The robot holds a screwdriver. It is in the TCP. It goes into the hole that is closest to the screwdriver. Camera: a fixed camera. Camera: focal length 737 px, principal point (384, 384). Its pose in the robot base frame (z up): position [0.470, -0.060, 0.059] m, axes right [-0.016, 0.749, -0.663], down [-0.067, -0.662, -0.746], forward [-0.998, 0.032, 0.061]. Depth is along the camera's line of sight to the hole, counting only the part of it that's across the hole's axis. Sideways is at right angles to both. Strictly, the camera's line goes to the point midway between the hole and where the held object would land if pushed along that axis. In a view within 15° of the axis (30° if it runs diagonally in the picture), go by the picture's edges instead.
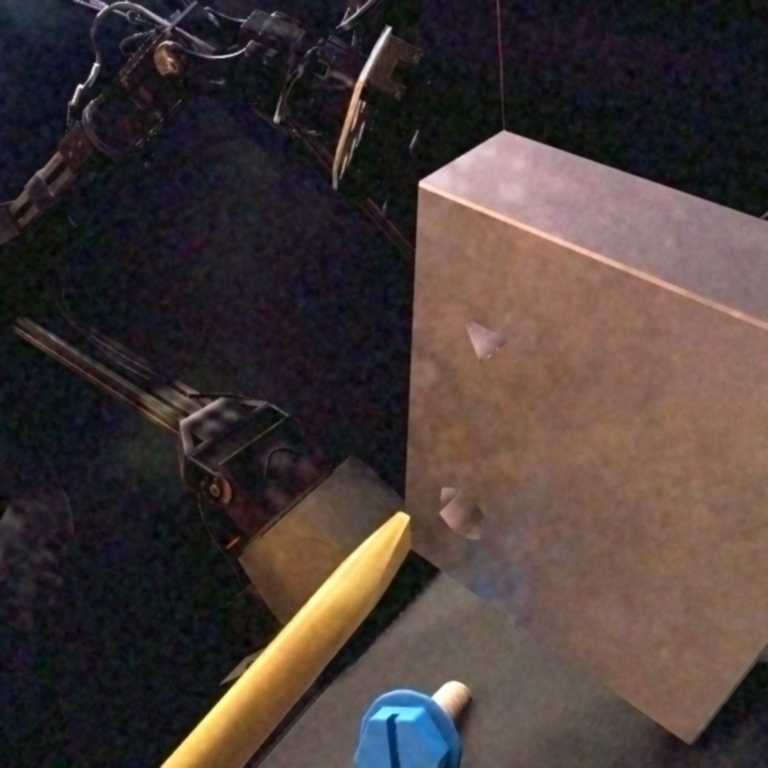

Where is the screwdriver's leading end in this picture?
(406, 528)
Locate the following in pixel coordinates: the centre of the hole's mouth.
(460, 513)
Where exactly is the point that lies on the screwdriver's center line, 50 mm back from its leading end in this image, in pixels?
(251, 709)
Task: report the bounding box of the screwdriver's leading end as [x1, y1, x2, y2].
[399, 509, 413, 546]
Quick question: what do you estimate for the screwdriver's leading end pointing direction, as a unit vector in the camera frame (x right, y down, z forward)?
[0.61, -0.60, 0.51]
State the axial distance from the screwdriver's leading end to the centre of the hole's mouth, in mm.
10.5 mm
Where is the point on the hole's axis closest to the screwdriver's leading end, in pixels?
(433, 543)
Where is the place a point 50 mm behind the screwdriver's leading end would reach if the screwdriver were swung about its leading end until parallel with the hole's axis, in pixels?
(241, 695)
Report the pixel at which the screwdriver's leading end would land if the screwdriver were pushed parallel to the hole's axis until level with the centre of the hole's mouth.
(434, 499)
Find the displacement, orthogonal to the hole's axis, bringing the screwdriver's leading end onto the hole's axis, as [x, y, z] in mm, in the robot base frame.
[4.0, 2.5, -6.0]
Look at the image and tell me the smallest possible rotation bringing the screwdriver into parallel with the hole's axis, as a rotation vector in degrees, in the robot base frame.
[-3, -2, 3]
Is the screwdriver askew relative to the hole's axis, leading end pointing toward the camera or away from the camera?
Toward
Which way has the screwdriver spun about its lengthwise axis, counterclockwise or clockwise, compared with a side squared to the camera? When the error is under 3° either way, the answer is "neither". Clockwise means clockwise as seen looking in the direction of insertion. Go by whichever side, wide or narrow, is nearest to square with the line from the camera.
Counterclockwise
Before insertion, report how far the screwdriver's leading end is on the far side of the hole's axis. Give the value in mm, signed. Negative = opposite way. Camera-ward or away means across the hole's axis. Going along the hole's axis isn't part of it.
3.8
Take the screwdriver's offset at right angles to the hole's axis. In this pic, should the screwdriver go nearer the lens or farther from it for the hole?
Nearer
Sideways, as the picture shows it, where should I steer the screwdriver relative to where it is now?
Further right
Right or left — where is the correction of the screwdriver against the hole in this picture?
Right
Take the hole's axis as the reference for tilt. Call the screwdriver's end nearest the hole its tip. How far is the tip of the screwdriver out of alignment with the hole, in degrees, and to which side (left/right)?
4 degrees, left
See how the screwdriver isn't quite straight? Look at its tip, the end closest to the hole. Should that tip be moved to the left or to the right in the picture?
Right
